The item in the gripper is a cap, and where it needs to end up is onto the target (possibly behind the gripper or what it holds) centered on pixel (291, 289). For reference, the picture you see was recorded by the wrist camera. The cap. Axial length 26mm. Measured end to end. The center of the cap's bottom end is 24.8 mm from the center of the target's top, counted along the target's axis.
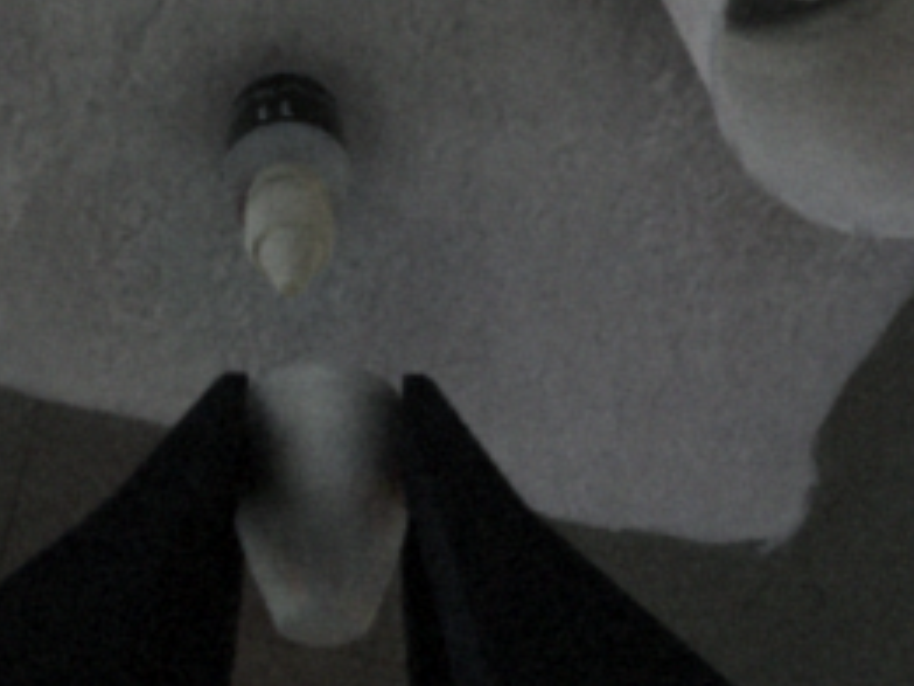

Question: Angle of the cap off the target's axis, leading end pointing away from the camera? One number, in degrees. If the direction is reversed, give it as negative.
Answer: -13
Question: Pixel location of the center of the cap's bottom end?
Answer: (321, 409)
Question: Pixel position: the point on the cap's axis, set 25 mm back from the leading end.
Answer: (323, 623)
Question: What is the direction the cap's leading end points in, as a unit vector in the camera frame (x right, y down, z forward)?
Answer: [-0.04, -0.68, 0.73]
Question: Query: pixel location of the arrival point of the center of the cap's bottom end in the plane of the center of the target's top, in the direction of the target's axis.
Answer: (317, 286)
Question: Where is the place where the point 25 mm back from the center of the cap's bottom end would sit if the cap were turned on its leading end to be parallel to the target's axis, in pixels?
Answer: (325, 592)
